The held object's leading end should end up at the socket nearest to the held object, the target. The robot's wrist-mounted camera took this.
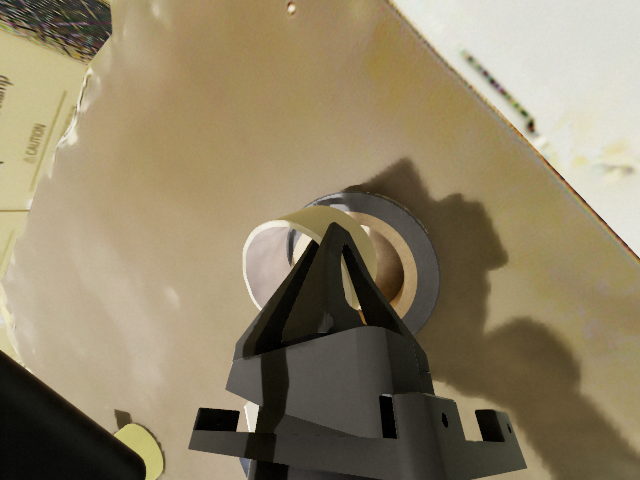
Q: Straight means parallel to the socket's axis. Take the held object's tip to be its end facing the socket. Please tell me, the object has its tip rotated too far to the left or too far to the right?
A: Too far to the right.

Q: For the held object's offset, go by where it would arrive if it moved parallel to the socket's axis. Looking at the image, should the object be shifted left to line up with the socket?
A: No

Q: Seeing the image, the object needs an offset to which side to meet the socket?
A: The right

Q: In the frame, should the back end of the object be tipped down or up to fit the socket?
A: up

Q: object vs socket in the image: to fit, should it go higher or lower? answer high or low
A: low

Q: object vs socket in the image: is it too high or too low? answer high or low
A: high
